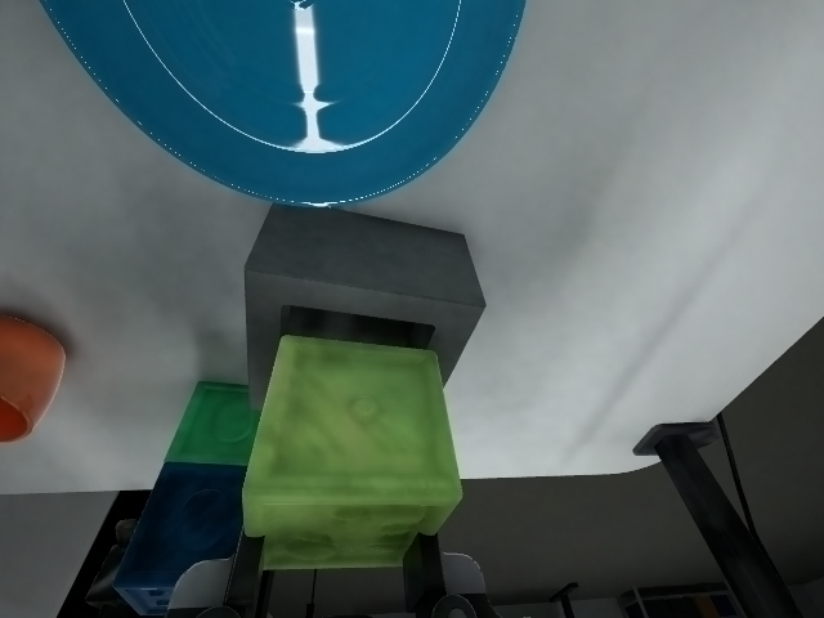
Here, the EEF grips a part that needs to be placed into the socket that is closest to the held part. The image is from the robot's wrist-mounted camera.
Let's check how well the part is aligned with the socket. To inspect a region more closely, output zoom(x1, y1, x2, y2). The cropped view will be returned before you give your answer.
zoom(200, 150, 630, 580)
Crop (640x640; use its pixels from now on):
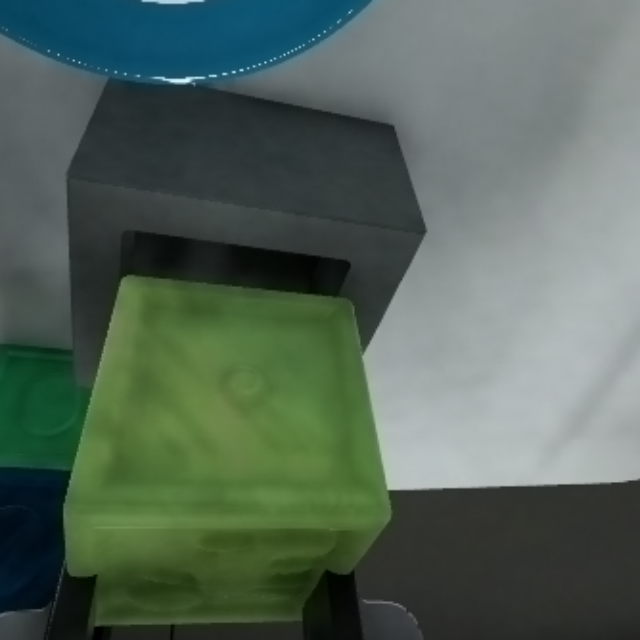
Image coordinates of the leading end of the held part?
(226, 355)
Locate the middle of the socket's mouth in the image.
(224, 318)
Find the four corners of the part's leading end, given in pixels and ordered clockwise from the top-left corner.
(121, 269), (353, 295), (303, 418), (115, 407)
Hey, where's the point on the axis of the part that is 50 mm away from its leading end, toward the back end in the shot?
(217, 560)
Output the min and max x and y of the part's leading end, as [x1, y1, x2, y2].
[115, 269, 353, 418]
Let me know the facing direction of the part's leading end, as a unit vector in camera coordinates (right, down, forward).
[-0.09, -0.65, 0.76]
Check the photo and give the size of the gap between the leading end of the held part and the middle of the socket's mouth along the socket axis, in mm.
10.0 mm
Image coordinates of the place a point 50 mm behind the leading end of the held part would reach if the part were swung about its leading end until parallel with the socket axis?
(212, 564)
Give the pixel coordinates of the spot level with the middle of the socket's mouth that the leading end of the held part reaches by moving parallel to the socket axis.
(227, 325)
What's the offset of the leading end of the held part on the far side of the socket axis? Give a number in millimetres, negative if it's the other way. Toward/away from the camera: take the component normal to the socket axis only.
2.9
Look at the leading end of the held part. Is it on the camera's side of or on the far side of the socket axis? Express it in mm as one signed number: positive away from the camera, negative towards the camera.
2.9
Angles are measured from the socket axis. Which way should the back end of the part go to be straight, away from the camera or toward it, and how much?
Away from the camera, 2 degrees.
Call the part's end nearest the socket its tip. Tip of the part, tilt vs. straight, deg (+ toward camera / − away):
-2°
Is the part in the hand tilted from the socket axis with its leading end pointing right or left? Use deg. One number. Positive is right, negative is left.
-1
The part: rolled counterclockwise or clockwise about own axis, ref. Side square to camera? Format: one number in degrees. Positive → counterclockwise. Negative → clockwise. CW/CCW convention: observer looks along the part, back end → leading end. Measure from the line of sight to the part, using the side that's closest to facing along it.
-7
